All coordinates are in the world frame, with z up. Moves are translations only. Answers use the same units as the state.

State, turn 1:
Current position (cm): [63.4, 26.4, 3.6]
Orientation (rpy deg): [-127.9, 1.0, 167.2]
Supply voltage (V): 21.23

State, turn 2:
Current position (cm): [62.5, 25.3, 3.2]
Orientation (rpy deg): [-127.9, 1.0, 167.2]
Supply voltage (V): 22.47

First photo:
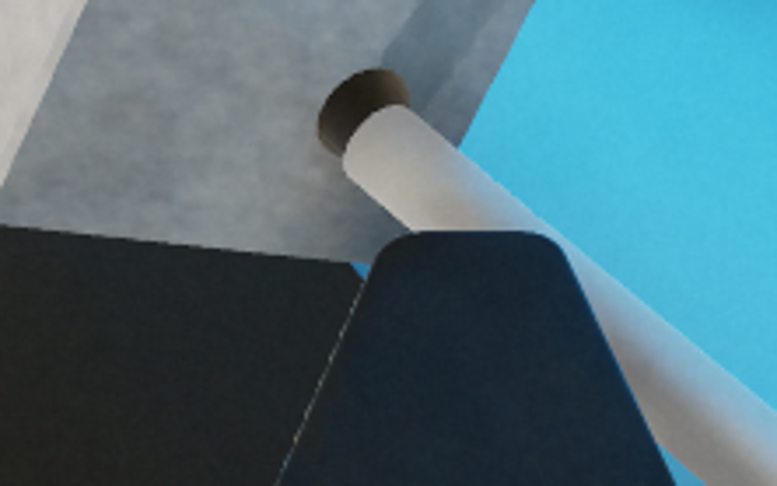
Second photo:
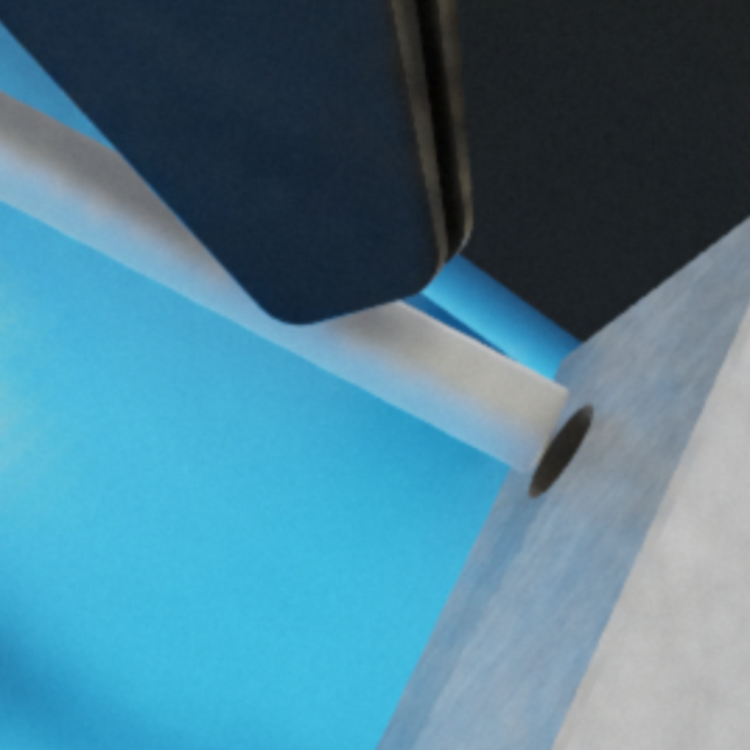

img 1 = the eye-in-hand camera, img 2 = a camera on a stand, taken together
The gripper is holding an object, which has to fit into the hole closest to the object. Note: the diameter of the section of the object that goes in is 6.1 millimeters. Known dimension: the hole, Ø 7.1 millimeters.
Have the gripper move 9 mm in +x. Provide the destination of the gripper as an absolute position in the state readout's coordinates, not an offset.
[63.4, 25.3, 3.2]
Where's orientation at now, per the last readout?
[-127.9, 1.0, 167.2]
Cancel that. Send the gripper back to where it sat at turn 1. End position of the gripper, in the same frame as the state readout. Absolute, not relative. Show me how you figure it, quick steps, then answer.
Now at [62.5, 25.3, 3.2]
Move by [0.9, 1.1, 0.4]
x: 62.5 + 0.9 = 63.4
y: 25.3 + 1.1 = 26.4
z: 3.2 + 0.4 = 3.6
Answer: [63.4, 26.4, 3.6]
